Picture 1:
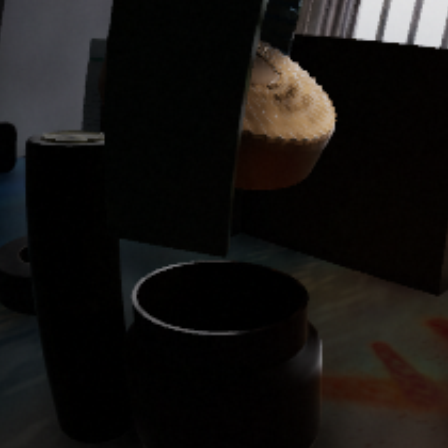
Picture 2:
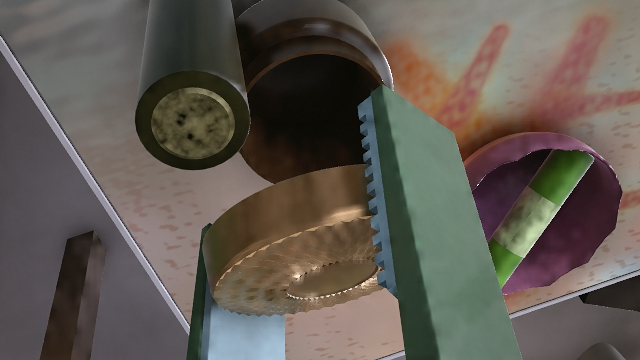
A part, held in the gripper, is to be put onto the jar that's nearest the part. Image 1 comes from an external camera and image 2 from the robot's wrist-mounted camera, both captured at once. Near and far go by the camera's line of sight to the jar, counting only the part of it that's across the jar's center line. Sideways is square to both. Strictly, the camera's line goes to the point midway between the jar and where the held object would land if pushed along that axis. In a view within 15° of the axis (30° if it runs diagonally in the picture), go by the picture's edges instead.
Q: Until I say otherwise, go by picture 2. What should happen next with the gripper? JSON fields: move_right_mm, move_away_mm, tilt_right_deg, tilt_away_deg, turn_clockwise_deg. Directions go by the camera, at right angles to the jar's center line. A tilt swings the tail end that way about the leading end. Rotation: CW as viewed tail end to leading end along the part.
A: {"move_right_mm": 6.5, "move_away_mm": -0.3, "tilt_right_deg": 0, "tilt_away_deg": -27, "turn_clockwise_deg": 0}
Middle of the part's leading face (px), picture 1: (209, 112)
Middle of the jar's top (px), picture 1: (220, 292)
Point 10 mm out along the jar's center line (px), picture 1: (220, 253)
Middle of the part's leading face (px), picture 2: (318, 225)
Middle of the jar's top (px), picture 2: (314, 124)
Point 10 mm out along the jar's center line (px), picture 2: (320, 142)
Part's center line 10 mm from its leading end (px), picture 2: (329, 264)
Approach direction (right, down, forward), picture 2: [-0.17, -0.56, 0.81]
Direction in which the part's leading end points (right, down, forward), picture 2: [-0.25, -0.86, 0.45]
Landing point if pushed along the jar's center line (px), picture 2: (293, 132)
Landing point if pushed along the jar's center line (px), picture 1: (202, 299)
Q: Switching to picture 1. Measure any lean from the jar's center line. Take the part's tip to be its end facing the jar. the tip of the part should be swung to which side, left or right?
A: right
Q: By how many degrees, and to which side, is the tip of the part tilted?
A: 18° to the left
